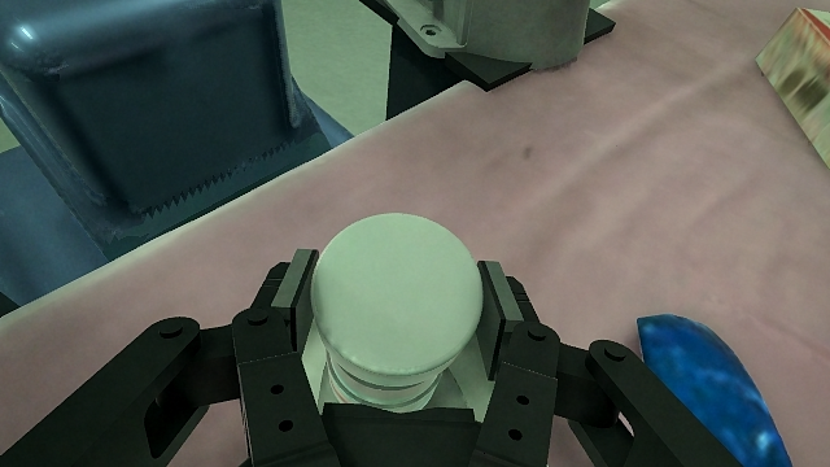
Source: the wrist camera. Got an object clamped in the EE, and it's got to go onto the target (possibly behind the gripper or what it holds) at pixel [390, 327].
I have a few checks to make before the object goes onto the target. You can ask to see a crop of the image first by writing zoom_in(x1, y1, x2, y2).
zoom_in(290, 170, 570, 450)
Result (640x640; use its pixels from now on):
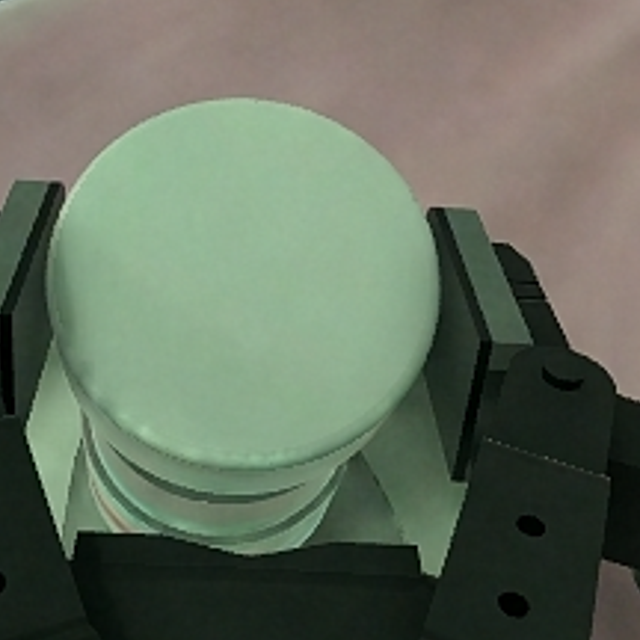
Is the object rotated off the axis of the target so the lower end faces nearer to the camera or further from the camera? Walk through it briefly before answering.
If it were straight, the object would be seen about 27° from end-on
It's seen about 20° from end-on
Its tail end leans 27 - 20 = 7° nearer to the camera, so its lower end points further from the camera
Answer: further
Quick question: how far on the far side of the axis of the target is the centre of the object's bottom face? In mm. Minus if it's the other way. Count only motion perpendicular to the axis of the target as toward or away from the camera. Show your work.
Lower end at [238, 310], target at [228, 360]
Gap along the axis ≈ 9.6 mm
Pushed straight on, it lands at [234, 336]
Its miss has a component of 24.5 px further from the camera
Scale that way ≈ 5.71 px/mm
Offset = 24.5 / 5.71 = 4.3 mm
Answer: 4.3
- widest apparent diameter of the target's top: 283 px
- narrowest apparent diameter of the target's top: 264 px
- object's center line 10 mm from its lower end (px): [243, 287]
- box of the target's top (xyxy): [85, 238, 365, 504]
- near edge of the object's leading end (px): [210, 493]
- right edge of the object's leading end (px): [414, 337]
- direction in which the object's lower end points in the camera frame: [-0.10, 0.48, 0.87]
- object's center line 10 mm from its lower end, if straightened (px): [243, 279]
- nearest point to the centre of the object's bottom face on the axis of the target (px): [232, 334]
